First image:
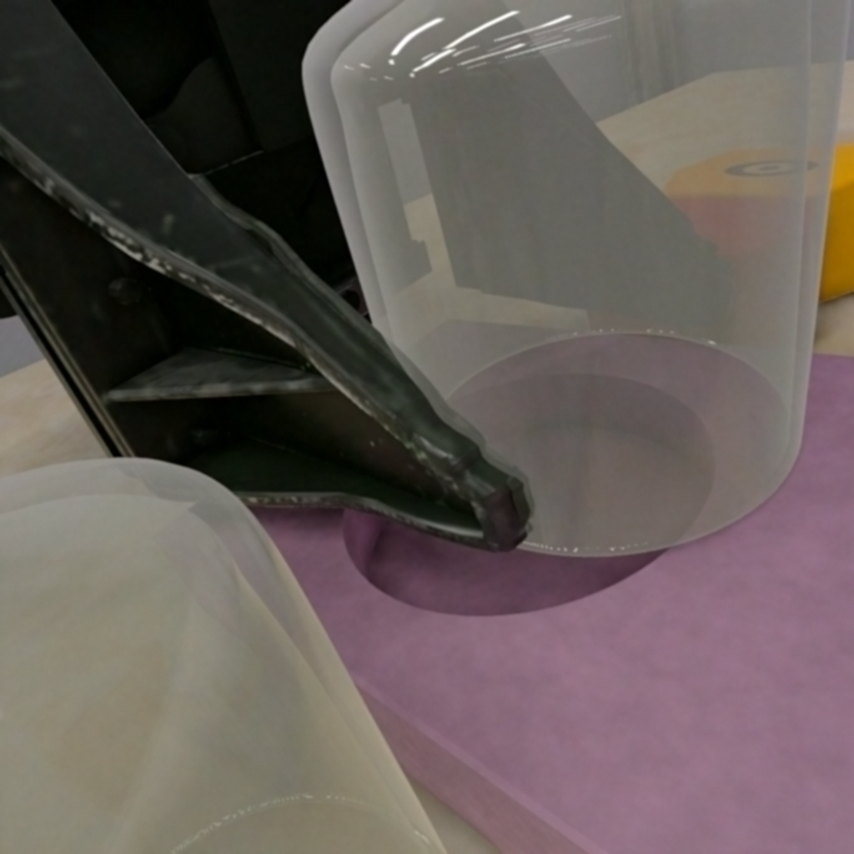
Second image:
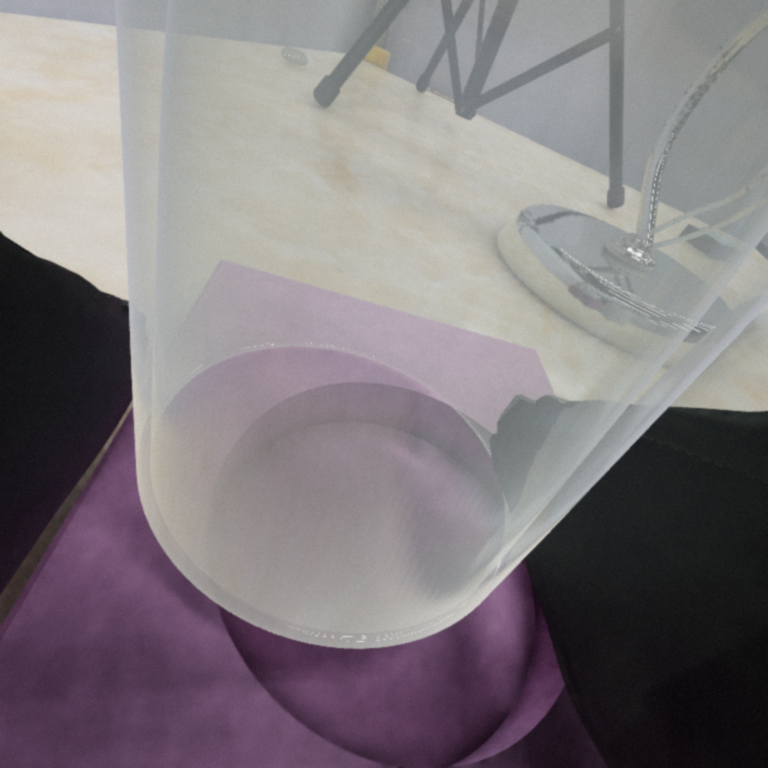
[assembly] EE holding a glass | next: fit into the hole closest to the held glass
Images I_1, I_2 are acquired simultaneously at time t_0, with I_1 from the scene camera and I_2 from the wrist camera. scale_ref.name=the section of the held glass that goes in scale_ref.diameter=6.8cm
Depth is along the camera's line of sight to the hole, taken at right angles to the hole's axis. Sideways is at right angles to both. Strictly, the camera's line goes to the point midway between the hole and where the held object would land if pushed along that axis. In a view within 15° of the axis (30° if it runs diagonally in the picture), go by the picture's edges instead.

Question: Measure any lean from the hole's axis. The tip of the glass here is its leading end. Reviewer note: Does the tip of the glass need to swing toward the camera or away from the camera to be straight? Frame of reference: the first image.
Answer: The tip needs to swing 3° toward the camera.

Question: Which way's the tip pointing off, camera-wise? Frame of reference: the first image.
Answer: Away from the camera.

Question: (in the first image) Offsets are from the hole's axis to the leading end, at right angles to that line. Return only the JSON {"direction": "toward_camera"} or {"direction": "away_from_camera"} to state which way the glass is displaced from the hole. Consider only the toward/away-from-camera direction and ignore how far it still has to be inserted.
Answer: {"direction": "away_from_camera"}

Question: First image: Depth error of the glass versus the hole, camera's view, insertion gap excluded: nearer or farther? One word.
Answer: farther

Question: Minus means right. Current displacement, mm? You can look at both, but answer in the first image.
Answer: -16.2 mm

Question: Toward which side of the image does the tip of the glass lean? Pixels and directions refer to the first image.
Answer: Left

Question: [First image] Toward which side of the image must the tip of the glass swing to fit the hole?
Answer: Right
